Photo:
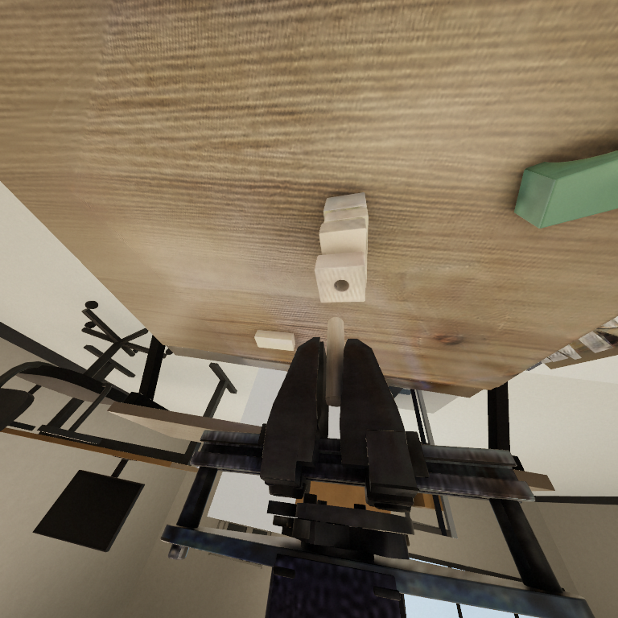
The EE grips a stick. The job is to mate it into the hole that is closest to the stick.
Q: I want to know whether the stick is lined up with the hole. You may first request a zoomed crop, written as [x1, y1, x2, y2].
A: [270, 250, 400, 380]
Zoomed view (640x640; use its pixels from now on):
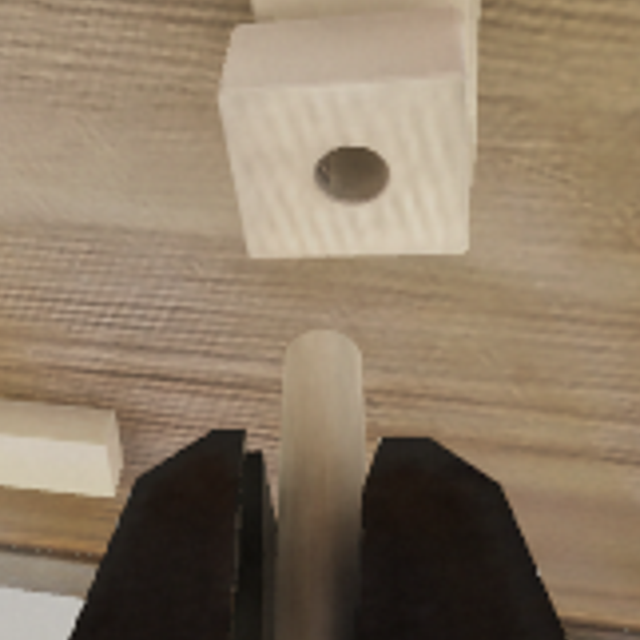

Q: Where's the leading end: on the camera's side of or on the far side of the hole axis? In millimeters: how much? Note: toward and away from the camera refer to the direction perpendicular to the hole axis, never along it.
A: far side, 9 mm

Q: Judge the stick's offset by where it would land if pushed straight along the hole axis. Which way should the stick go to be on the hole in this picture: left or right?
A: right

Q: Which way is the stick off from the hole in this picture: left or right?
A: left

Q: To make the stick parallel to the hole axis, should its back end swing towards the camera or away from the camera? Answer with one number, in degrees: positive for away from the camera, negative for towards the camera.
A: +7

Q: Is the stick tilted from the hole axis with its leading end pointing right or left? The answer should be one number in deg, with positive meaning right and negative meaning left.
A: -3
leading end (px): [322, 356]
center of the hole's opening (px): [351, 177]
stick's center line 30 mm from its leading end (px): [321, 566]
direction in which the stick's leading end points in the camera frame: [0.11, -0.63, 0.77]
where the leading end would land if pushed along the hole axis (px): [332, 226]
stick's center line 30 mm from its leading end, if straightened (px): [306, 585]
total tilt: 8°
